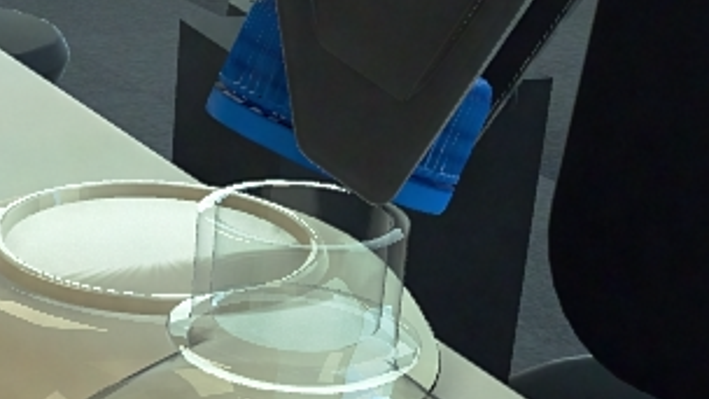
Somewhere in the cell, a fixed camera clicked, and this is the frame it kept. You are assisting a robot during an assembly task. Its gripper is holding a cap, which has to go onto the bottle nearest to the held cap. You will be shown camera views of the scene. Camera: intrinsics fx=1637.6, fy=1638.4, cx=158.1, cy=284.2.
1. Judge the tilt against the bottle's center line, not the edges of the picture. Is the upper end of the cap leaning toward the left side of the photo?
No
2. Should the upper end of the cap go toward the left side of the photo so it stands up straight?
Yes
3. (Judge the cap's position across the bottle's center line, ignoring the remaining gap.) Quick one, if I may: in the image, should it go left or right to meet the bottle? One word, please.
left
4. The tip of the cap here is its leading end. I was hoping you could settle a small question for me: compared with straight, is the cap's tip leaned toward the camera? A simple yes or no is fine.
Yes
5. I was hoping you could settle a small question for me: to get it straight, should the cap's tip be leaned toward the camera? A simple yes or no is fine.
No
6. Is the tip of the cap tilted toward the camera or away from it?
toward
